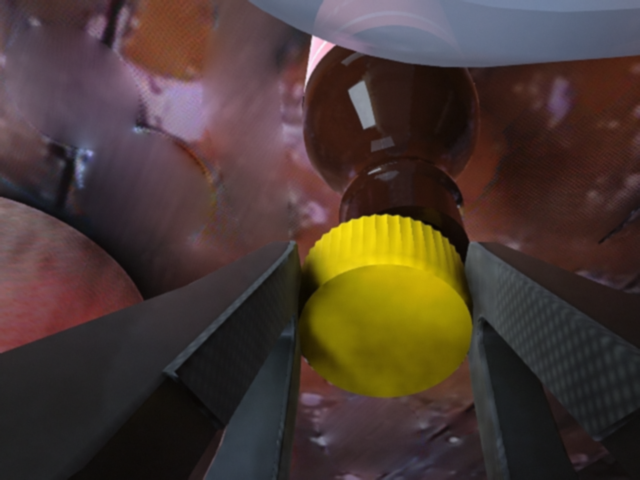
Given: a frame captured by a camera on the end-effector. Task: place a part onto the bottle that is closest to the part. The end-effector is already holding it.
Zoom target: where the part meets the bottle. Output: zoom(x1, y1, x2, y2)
zoom(200, 80, 510, 390)
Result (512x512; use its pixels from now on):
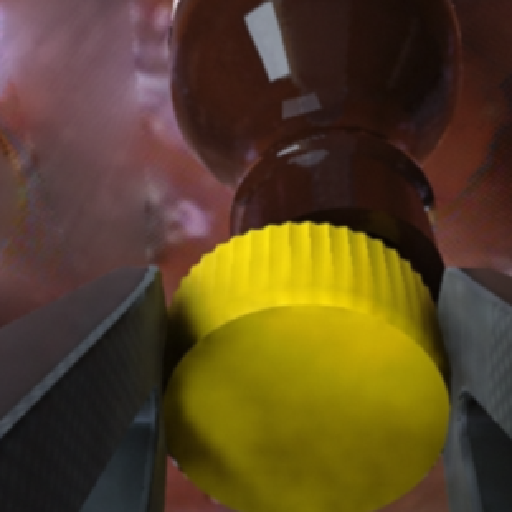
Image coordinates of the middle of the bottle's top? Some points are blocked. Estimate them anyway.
[340, 292]
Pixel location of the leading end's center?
[299, 341]
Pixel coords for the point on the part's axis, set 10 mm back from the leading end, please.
[302, 397]
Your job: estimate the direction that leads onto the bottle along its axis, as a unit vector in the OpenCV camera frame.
[0.04, -0.63, 0.77]
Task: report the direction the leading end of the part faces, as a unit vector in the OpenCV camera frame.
[0.07, -0.52, 0.85]
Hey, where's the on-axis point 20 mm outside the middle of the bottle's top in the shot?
[355, 418]
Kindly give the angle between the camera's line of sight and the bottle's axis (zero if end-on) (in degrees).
42 degrees
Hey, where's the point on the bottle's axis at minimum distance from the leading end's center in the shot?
[346, 341]
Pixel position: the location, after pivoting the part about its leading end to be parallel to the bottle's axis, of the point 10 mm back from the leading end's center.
[304, 407]
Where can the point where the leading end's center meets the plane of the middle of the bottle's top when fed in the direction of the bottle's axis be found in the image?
[296, 292]
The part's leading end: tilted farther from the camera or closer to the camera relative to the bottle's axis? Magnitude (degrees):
farther, 8 degrees
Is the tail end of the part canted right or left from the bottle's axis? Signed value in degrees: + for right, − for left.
0
